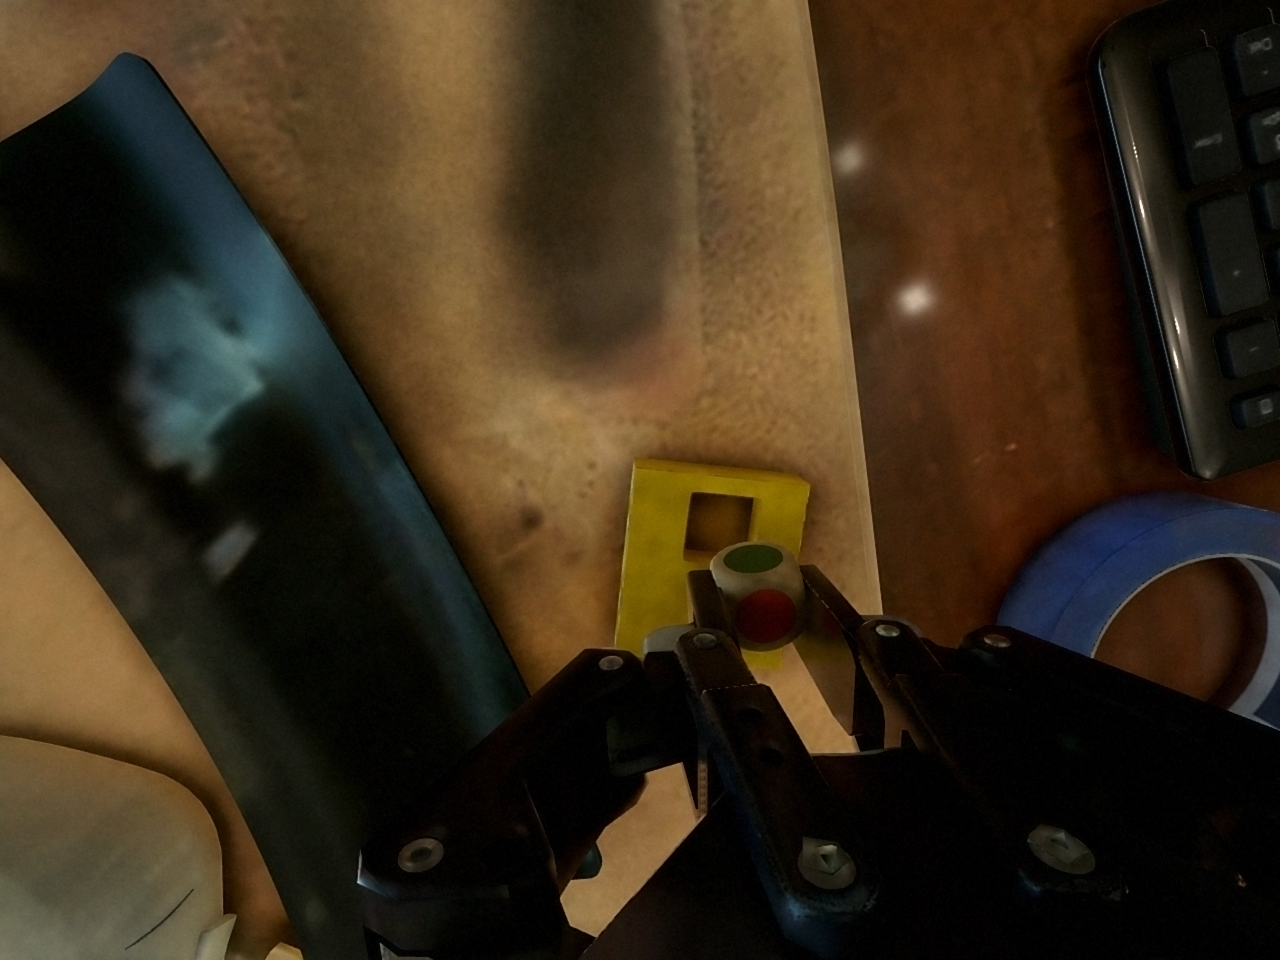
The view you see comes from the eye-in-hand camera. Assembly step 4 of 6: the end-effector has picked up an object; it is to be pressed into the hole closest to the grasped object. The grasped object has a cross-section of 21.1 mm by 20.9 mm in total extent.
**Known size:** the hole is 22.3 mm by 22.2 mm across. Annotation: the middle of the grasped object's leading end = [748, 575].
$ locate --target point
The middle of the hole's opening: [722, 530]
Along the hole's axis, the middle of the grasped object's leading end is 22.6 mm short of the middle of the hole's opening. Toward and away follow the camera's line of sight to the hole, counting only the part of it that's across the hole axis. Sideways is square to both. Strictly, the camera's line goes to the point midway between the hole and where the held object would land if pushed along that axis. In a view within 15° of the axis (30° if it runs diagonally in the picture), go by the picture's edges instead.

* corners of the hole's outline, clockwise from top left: [690, 490], [763, 498], [752, 568], [682, 561]
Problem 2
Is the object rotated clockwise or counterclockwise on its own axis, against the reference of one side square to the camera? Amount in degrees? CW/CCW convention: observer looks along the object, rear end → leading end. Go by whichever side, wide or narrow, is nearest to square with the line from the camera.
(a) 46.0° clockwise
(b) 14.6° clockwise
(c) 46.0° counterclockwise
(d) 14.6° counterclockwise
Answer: b
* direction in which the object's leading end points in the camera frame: [-0.03, -0.33, 0.94]
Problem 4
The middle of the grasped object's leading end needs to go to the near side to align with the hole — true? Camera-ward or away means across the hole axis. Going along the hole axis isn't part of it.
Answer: yes
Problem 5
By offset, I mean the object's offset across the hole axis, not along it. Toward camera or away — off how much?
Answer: 7.5 mm away from the camera.
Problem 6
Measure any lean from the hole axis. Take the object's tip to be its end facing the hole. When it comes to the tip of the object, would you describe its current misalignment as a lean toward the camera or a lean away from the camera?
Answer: Toward
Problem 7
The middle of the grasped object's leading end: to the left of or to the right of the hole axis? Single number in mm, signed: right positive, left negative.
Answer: 0.4
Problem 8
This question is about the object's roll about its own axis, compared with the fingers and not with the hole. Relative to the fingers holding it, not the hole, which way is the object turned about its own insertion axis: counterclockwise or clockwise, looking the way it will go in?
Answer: Counterclockwise
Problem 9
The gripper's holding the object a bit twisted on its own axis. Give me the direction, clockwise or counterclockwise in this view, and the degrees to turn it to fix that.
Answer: Clockwise, 6.0°
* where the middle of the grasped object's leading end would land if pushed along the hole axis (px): [734, 549]
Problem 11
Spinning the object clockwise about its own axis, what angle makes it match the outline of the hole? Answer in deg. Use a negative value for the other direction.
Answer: 14.8
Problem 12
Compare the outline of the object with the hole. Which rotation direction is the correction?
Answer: Clockwise
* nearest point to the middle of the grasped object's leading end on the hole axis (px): [734, 552]
